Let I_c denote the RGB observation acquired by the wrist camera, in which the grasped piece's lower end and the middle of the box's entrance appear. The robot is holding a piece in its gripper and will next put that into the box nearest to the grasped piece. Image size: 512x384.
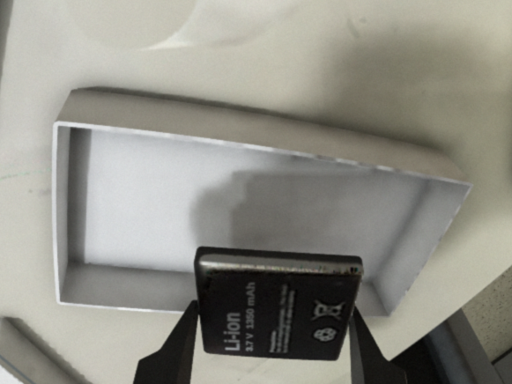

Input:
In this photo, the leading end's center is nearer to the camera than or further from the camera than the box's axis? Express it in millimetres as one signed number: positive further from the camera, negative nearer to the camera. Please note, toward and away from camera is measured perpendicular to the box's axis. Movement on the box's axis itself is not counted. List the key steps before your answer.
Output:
Leading end at [275, 302], box at [265, 246]
Gap along the axis ≈ 24.0 mm
Pushed straight in, it lands at [263, 256]
Its miss has a component of 9.6 px further from the camera
Scale that way ≈ 1.85 px/mm
Offset = 9.6 / 1.85 = 5.2 mm
Answer: +5.2
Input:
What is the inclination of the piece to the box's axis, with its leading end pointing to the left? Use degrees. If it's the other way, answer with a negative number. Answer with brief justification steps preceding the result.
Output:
Leading end at [275, 302]
10 mm back along its center line: [274, 325]
If it were straight, that would be at [281, 324]
The difference has a component of 6.8 px to the left
At about 2.95 px/mm, that's 6.8 / 2.95 = 2.3 mm
Its back end leans asin(2.3 / 10) = 13° that way, so its leading end points to the right
Answer: -13
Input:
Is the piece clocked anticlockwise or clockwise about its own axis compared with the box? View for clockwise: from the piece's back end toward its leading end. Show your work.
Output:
Across its leading end, its midline runs from [200, 297] to [349, 306]
Matched to the box, that would run from [201, 286] to [344, 316]
So it's rolled about 13° anticlockwise
Answer: Anticlockwise
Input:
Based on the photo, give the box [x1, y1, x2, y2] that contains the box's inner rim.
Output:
[55, 122, 470, 316]
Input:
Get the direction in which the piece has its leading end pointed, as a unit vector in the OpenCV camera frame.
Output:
[0.04, -0.64, 0.77]
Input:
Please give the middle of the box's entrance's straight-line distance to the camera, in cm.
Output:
16.9 cm
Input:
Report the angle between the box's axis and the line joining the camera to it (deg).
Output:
44°
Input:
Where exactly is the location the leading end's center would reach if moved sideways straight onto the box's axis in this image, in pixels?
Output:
[278, 291]
